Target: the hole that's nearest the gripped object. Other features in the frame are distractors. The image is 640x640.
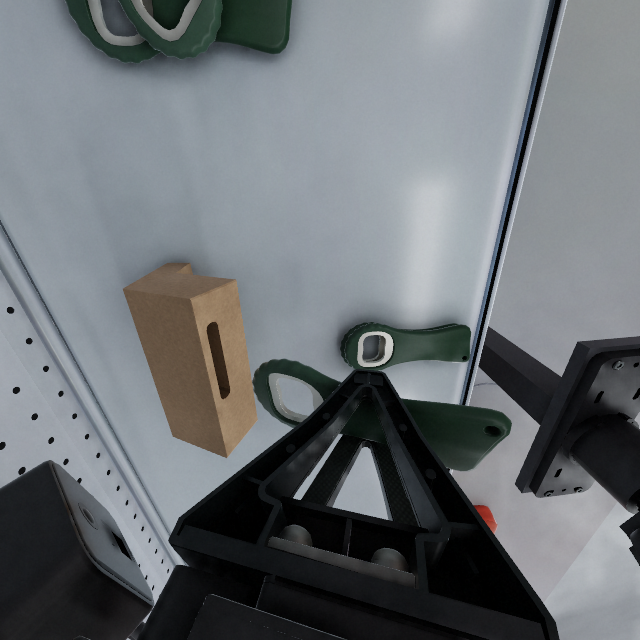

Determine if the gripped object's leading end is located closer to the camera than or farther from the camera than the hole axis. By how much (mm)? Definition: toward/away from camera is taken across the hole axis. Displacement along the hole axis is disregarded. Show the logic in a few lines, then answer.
Leading end at (254,387), hole at (219,362)
Gap along the axis ≈ 22.0 mm
Pushed straight in, it lands at (220,378)
Its miss has a component of 6.4 px farther from the camera
Scale that way ≈ 1.19 px/mm
Offset = 6.4 / 1.19 = 5.4 mm
So: 5.4 mm farther

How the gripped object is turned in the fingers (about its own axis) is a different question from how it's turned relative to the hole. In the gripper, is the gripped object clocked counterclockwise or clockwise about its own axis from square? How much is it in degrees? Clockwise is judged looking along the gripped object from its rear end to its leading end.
0°

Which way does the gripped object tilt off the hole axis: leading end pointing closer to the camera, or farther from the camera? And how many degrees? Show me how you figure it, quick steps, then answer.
If it were straight, the gripped object would be seen about 59° from end-on
It's seen about 58° from end-on
Its rear end leans 59 - 58 = 1° closer to the camera, so its leading end points farther from the camera
So: 1° farther

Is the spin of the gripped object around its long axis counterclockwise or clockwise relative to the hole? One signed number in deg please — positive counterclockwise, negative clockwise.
8
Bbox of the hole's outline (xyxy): [206, 321, 229, 398]
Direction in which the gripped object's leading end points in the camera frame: [-0.93, -0.11, 0.36]
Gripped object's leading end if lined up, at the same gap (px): (253,371)
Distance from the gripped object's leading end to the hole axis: 9.4 mm
